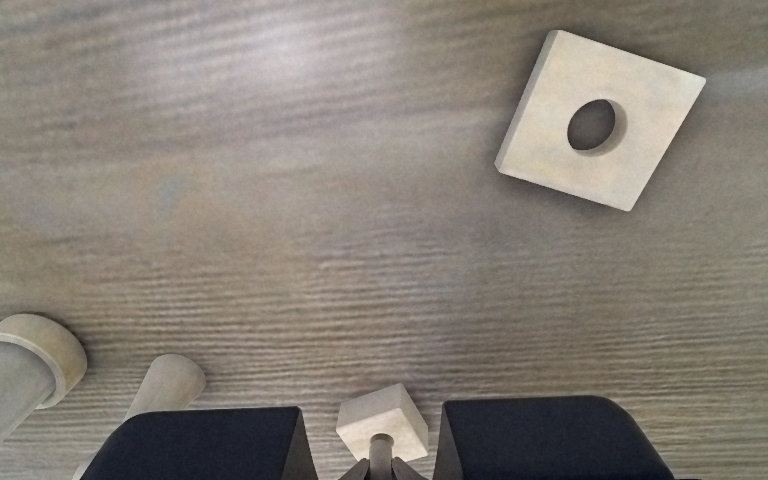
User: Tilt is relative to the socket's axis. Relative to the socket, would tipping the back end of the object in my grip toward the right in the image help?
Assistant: No
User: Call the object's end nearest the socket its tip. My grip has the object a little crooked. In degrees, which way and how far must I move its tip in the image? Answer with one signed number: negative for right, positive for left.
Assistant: -2°
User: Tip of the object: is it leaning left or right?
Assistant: Left.
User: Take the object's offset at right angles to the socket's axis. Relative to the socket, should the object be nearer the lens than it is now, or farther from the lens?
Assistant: Farther
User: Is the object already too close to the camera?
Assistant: Yes
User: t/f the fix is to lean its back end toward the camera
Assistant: false
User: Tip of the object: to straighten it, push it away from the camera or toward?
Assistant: Toward
